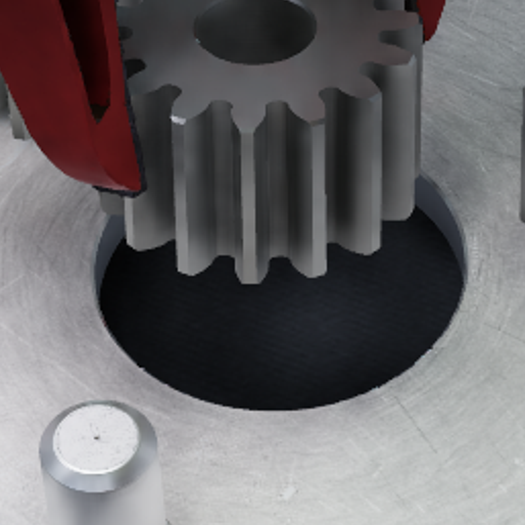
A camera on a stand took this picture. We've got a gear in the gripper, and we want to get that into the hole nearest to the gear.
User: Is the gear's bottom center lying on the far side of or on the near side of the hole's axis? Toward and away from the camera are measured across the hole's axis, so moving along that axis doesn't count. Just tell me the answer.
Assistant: near side
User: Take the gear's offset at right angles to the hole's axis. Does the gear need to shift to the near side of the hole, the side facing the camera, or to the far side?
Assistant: far
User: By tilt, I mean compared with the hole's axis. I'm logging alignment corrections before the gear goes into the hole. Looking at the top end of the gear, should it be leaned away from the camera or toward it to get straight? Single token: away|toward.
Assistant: toward
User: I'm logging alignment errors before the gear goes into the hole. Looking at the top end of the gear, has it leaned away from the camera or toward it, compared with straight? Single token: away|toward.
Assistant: away
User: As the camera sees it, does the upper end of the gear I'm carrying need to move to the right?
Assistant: No
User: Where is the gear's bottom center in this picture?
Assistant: (258, 180)
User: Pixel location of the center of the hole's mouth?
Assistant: (278, 262)
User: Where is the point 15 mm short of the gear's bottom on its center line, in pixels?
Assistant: (256, 90)
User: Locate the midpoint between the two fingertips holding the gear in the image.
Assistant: (278, 113)
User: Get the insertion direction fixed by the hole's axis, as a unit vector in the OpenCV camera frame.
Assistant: [0.06, 0.65, 0.76]
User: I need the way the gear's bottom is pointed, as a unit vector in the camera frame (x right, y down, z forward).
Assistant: [0.03, 0.76, 0.65]
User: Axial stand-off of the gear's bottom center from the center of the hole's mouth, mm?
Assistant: 20.5 mm
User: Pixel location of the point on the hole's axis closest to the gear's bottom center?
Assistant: (273, 161)
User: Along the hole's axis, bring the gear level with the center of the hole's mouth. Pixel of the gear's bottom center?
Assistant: (264, 281)
